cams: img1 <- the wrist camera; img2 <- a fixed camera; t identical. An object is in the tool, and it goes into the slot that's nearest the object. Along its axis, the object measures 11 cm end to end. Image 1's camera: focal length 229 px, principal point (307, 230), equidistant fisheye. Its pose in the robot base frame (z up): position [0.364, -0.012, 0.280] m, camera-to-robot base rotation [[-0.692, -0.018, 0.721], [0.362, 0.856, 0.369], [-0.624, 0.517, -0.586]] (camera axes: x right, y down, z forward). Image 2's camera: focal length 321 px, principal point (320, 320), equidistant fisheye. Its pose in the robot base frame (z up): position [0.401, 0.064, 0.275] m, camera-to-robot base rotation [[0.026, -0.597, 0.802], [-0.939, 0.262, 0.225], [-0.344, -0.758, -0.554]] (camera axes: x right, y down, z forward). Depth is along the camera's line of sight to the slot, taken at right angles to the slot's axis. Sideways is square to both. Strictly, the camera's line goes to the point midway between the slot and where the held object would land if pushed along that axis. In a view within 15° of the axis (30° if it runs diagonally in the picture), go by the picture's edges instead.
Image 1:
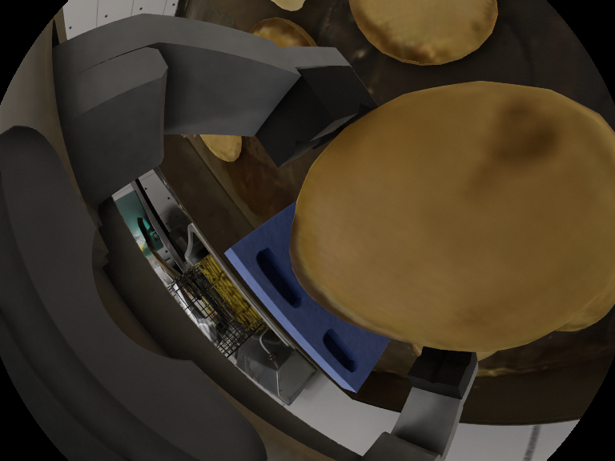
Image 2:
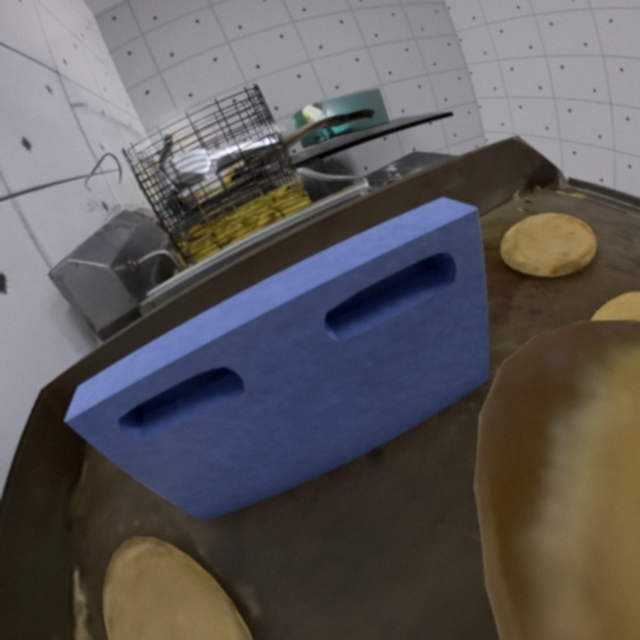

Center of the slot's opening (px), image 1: (280, 279)
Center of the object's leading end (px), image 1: (308, 285)
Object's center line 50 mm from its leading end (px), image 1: (395, 269)
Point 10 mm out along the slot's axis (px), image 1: (288, 277)
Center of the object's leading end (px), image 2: (517, 356)
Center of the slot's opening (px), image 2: (395, 294)
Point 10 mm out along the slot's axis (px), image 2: (413, 310)
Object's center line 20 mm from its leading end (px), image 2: (612, 425)
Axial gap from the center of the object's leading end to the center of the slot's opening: 47.7 mm
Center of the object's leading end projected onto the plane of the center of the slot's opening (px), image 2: (386, 258)
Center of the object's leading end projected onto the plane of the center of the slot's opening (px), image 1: (267, 290)

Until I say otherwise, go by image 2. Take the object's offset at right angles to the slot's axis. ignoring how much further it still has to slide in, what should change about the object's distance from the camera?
make it farther

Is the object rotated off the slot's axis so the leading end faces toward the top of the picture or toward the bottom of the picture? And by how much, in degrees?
Down, 5°

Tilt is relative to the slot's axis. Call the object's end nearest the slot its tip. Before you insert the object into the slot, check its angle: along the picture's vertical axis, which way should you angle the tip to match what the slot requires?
Up
